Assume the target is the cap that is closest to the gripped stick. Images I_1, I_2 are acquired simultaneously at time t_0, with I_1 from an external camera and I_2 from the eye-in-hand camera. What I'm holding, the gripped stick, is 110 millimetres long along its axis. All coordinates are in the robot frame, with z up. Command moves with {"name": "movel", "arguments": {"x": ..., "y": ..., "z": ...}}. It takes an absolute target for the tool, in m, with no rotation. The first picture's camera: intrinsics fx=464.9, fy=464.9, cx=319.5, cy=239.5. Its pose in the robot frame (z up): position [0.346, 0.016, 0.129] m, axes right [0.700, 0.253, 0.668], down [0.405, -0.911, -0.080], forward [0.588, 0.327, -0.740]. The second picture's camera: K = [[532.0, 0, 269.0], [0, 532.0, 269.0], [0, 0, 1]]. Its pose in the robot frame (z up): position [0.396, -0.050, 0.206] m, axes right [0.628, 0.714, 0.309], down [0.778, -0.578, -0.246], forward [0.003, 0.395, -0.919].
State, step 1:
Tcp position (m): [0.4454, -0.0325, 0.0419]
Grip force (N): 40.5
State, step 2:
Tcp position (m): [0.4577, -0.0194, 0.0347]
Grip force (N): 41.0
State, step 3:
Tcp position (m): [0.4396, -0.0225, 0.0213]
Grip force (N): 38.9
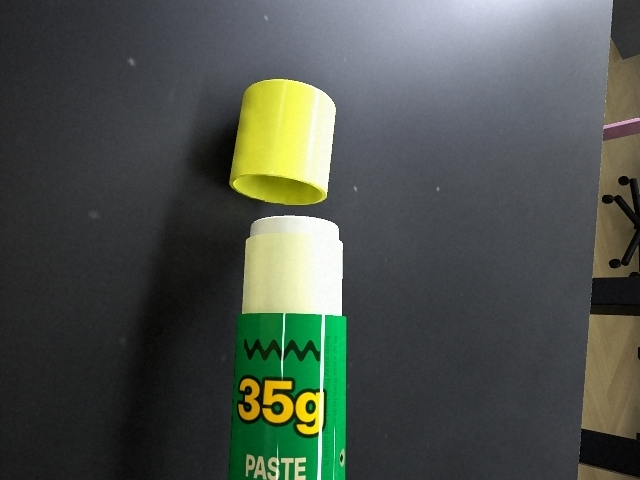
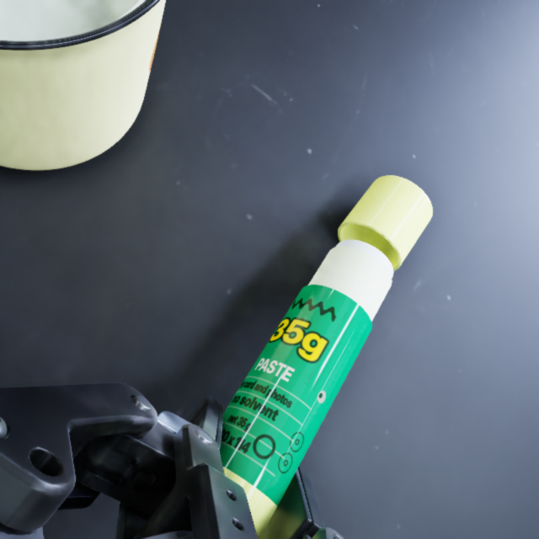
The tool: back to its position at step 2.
{"name": "movel", "arguments": {"x": 0.4577, "y": -0.0194, "z": 0.0347}}
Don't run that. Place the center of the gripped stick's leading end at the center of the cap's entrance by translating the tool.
{"name": "movel", "arguments": {"x": 0.4381, "y": -0.0097, "z": 0.0093}}
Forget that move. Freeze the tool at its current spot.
{"name": "movel", "arguments": {"x": 0.4396, "y": -0.0225, "z": 0.0213}}
